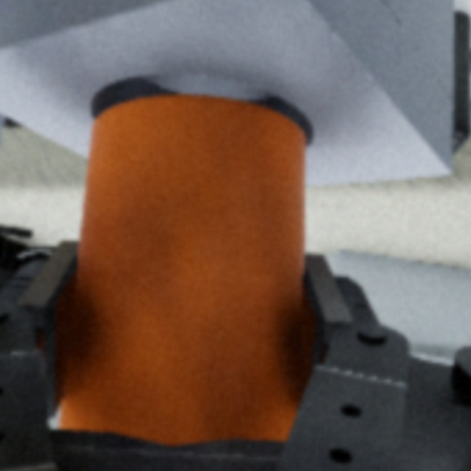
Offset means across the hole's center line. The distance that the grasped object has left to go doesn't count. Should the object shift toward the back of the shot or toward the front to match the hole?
Toward the back
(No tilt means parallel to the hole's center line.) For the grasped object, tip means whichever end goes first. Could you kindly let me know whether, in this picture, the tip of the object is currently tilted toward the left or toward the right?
The tip is tilted toward the left.
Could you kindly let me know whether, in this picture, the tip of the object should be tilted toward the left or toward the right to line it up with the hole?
The tip should be tilted toward the right.
